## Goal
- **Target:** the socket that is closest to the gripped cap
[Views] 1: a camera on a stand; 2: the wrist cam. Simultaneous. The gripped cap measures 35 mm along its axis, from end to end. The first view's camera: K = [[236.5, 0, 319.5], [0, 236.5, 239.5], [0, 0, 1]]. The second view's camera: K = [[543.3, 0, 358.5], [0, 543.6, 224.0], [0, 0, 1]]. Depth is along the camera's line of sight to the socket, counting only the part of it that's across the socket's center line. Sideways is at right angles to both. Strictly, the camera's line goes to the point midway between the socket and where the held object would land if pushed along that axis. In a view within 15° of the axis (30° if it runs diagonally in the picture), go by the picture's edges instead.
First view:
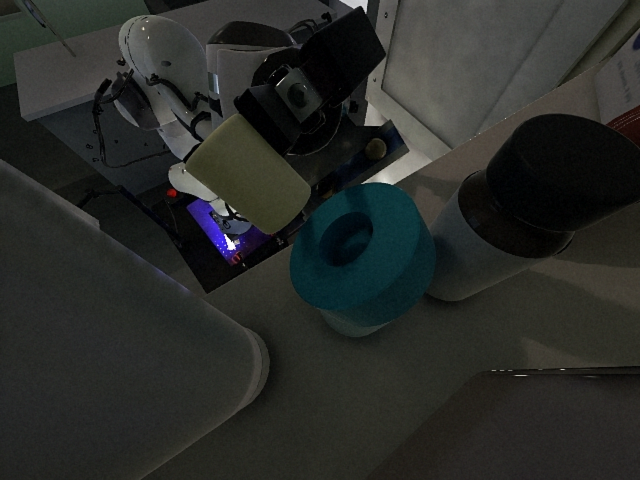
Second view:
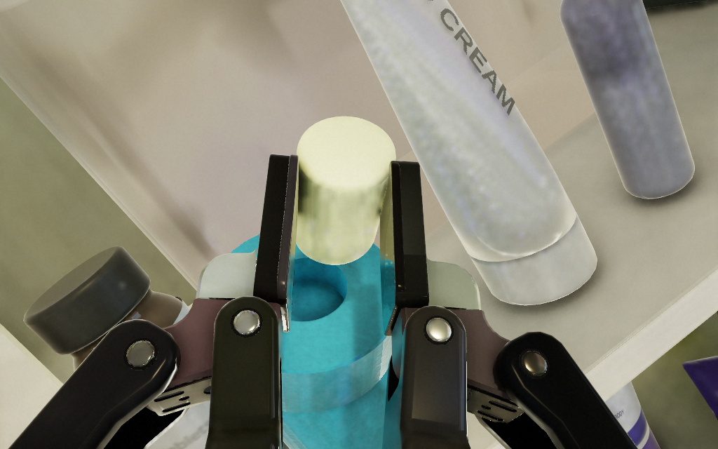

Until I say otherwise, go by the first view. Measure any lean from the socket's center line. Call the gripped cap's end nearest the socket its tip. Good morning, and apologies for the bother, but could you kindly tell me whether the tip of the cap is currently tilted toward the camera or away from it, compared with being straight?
Toward
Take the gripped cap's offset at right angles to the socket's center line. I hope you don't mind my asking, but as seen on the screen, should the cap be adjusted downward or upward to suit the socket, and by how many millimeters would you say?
Upward, 8 mm
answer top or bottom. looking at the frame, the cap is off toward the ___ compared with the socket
bottom
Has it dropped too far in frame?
Yes
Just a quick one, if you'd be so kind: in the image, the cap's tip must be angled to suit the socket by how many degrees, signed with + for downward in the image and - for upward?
-2°
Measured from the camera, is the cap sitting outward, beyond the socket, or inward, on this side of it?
Outward
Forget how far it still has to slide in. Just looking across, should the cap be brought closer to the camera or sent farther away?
closer
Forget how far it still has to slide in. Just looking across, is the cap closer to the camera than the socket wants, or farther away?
farther away
